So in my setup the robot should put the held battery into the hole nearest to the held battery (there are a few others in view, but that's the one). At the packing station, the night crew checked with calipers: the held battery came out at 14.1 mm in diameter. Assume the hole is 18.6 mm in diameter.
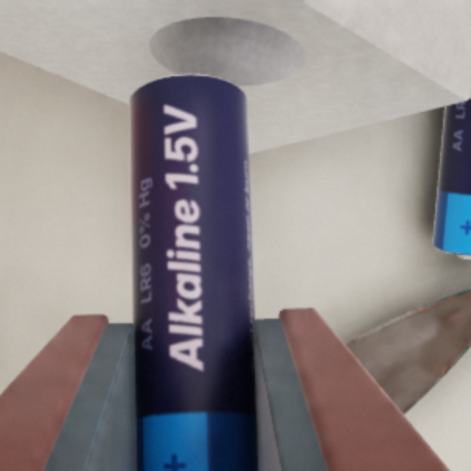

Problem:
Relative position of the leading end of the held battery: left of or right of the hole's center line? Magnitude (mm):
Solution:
Left, 4.2 mm
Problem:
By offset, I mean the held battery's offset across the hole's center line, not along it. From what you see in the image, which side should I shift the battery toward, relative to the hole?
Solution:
The right
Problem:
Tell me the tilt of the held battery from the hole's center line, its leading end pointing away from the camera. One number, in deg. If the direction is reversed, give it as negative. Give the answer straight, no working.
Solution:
3
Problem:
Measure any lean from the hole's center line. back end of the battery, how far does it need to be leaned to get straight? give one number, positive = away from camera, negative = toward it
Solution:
+3°
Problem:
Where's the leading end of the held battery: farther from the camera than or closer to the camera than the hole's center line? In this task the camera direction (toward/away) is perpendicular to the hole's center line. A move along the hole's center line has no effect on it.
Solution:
Farther
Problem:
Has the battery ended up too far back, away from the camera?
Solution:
Yes
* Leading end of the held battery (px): (188, 98)
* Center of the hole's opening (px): (227, 54)
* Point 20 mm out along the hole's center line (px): (213, 218)
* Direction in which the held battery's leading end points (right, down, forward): [-0.03, -0.99, 0.14]
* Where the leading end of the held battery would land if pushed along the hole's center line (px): (192, 53)
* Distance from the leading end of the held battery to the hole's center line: 4.3 mm
